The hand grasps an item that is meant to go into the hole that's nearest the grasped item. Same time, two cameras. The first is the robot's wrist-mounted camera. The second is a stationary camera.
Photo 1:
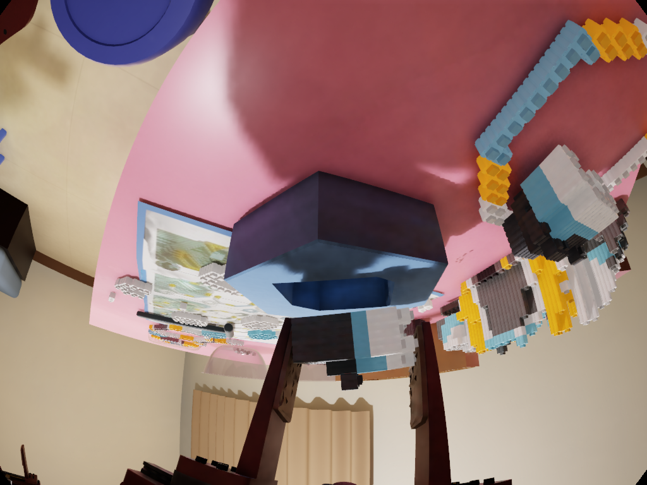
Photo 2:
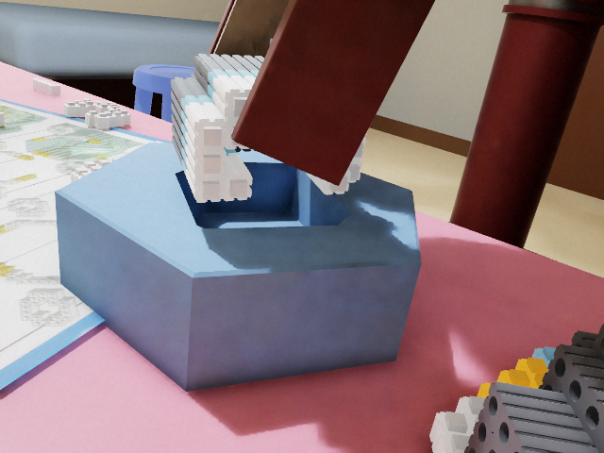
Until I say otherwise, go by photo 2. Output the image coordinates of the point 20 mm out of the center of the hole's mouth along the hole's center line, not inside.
(266, 117)
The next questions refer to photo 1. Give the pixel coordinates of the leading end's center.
(355, 320)
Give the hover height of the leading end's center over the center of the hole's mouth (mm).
10
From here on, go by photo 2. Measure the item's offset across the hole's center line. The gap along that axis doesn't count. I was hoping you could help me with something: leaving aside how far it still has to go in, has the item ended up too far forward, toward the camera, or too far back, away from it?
forward
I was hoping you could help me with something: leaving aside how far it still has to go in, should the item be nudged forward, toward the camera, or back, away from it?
back
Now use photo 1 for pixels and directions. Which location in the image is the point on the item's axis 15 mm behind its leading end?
(358, 354)
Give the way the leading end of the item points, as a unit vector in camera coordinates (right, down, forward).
[-0.07, -0.89, 0.45]
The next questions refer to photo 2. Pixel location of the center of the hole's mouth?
(258, 189)
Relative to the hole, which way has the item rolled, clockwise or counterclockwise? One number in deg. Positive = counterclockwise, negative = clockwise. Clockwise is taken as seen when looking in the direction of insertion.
0.0
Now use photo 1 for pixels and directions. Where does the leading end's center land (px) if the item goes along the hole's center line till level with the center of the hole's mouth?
(354, 297)
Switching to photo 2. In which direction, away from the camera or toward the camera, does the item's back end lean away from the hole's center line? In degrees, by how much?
4.2° toward
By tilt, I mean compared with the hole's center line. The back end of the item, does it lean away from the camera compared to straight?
No
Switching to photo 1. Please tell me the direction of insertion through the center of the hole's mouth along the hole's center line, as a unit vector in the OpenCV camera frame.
[0.00, -0.87, 0.50]
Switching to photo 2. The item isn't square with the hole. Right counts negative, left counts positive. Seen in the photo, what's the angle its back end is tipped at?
2.3°
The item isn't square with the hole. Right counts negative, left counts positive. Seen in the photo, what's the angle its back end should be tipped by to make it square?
-2.3°
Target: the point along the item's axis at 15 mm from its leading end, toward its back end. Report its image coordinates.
(263, 101)
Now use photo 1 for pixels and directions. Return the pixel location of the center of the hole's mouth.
(338, 297)
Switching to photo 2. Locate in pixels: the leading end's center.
(260, 160)
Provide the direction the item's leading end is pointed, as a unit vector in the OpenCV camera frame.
[-0.10, 0.88, 0.47]
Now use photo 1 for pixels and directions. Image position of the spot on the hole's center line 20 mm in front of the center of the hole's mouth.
(339, 341)
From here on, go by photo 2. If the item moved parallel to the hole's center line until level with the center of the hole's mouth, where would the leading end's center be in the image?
(255, 199)
